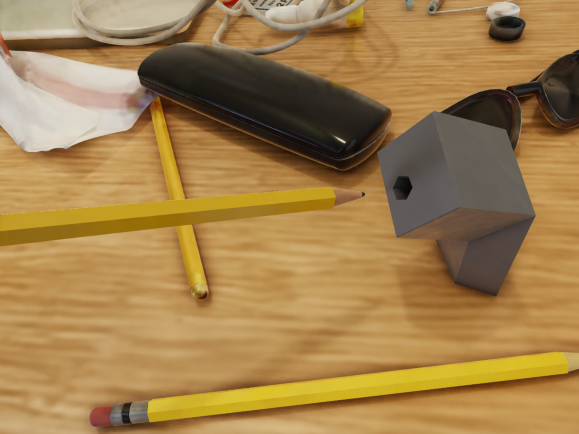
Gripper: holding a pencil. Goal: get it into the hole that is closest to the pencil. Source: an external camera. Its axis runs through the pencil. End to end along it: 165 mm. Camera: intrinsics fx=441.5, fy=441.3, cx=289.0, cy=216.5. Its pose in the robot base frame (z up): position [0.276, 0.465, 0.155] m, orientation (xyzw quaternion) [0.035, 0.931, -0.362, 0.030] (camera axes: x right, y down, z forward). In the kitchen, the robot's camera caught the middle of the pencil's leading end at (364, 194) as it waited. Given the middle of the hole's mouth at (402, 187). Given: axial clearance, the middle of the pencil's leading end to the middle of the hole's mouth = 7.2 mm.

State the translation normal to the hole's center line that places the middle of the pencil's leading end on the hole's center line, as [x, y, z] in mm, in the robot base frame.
[-5.5, 4.2, 7.2]
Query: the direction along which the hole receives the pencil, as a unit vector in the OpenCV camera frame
[0.86, 0.06, 0.51]
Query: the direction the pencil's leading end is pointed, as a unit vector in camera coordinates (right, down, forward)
[0.86, -0.10, 0.50]
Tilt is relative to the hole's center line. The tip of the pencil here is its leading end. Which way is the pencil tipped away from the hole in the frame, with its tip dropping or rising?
rising
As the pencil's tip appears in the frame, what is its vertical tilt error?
Tip tilted up
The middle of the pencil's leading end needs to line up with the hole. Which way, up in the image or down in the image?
Up
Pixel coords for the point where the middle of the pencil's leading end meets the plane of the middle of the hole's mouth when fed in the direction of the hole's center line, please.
(381, 196)
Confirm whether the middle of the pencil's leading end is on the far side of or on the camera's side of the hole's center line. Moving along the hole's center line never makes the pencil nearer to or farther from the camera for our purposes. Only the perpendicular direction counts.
Far side
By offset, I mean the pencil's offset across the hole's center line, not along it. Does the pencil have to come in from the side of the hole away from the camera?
Yes
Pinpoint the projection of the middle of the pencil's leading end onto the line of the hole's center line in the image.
(385, 185)
